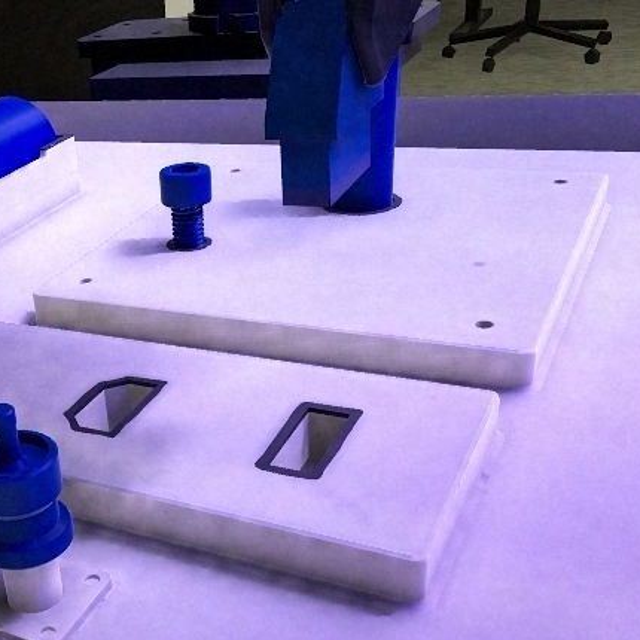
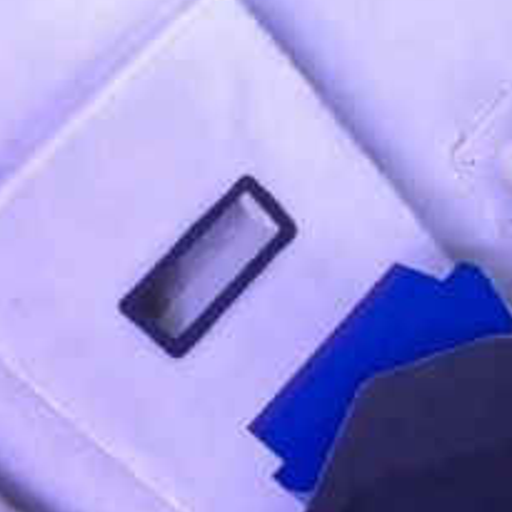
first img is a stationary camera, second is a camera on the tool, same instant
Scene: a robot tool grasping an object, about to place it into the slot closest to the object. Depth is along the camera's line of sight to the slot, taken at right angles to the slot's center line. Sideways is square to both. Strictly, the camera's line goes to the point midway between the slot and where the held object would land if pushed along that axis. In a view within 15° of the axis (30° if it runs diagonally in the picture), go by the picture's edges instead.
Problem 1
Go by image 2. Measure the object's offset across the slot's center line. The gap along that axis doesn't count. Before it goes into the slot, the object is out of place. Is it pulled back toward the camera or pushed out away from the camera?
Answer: Pulled back

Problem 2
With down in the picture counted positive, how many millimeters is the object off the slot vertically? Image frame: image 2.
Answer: 2 mm
